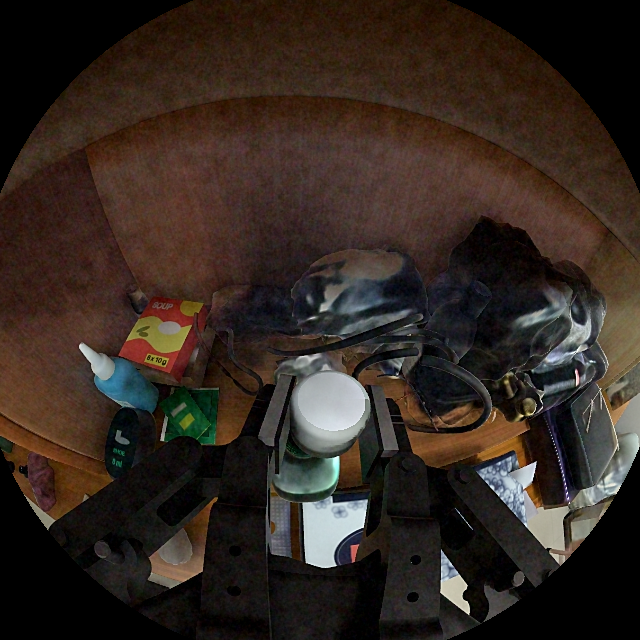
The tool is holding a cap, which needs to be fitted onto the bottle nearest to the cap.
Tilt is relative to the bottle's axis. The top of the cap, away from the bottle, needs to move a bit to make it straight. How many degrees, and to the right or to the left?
2° to the left
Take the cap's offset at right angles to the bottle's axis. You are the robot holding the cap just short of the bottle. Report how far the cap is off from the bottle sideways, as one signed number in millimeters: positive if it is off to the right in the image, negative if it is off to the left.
+9.0 mm
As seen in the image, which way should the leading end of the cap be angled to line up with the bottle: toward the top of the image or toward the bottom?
top
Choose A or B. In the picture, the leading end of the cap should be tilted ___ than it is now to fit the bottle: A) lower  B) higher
B
